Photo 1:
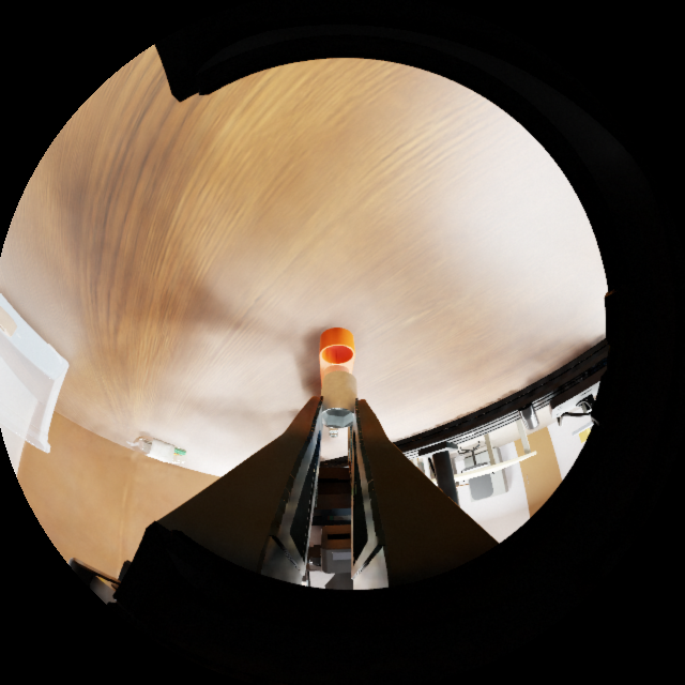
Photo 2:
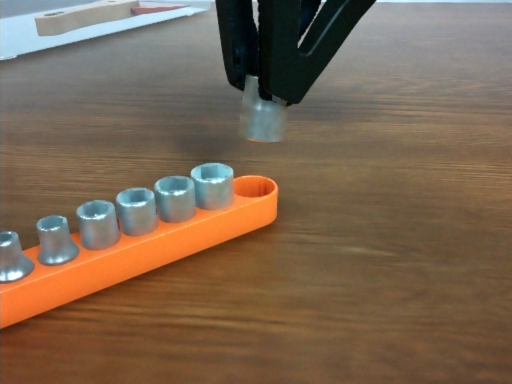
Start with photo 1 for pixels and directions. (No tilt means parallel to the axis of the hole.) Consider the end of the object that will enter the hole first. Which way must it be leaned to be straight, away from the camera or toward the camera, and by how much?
Toward the camera, 14°
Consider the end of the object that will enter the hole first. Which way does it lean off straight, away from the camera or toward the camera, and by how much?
Away from the camera, 14°
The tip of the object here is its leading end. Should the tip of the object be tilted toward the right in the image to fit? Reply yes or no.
no
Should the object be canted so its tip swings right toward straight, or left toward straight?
Left
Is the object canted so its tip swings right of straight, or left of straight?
Right
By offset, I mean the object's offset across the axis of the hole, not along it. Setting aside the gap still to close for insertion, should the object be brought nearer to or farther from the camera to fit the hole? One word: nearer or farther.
farther
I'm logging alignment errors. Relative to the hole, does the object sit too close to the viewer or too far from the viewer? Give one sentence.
It sits too close to the viewer.
